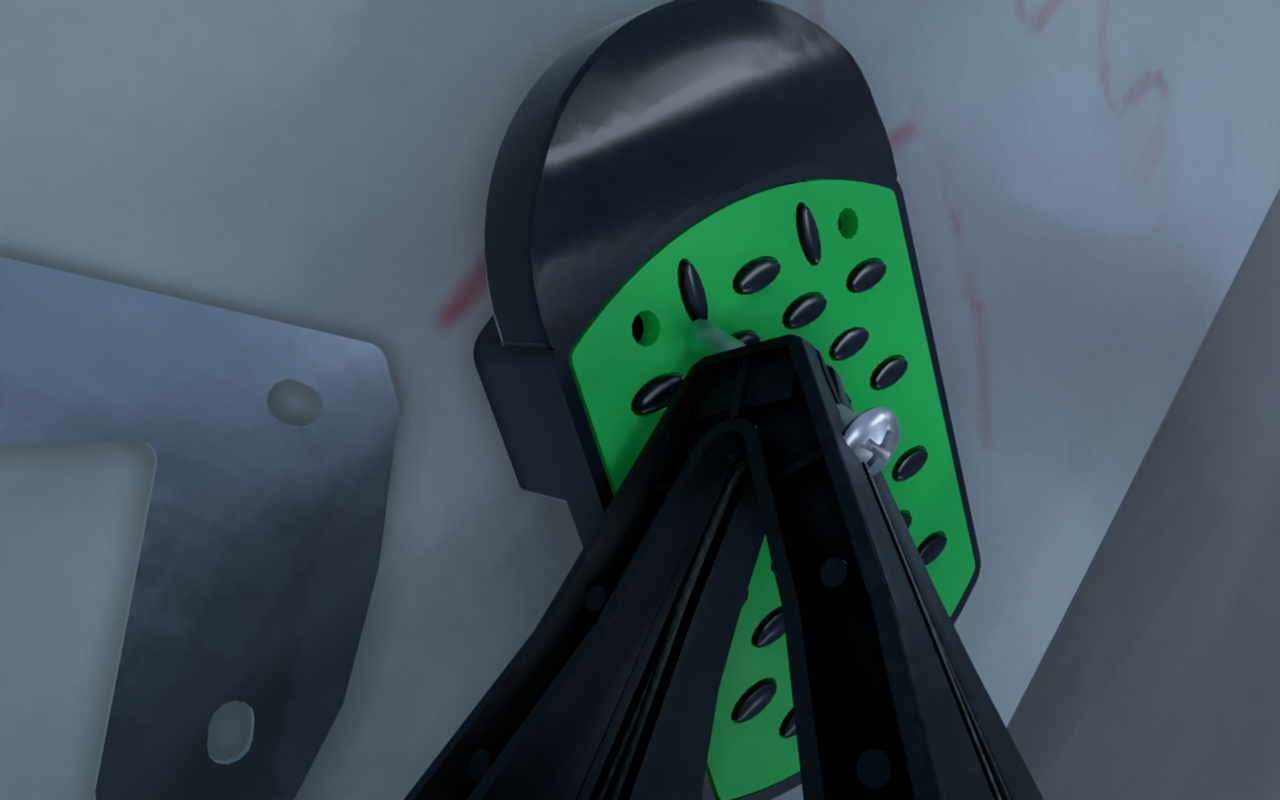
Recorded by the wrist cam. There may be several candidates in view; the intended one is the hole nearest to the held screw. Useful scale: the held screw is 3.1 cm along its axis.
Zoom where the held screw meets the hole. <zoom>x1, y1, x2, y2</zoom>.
<zoom>600, 270, 750, 420</zoom>
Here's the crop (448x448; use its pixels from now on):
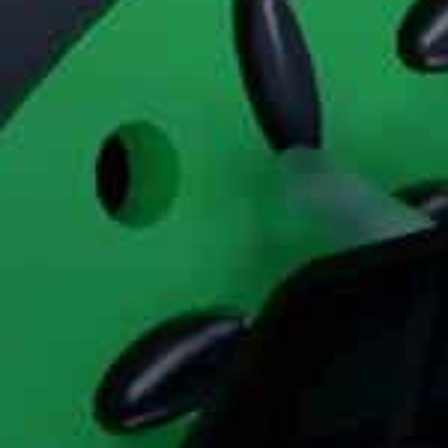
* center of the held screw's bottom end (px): (290, 190)
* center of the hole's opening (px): (137, 175)
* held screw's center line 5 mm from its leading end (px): (363, 237)
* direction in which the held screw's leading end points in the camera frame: [-0.53, -0.42, 0.74]
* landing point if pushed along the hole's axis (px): (247, 189)
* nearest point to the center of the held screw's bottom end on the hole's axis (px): (180, 176)
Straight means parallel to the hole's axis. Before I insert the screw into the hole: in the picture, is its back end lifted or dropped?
Dropped
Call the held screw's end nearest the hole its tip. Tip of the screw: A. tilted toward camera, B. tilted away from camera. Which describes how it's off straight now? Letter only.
B
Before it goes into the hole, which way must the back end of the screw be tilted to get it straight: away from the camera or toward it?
The back end must be tilted 3.3° away from the camera.
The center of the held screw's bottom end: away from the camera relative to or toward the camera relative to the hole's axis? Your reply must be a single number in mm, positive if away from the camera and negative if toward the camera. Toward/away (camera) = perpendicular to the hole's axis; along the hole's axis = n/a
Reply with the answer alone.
+5.7
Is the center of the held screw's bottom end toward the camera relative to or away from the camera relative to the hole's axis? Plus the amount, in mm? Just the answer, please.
away, 5.7 mm
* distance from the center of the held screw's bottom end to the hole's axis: 5.8 mm
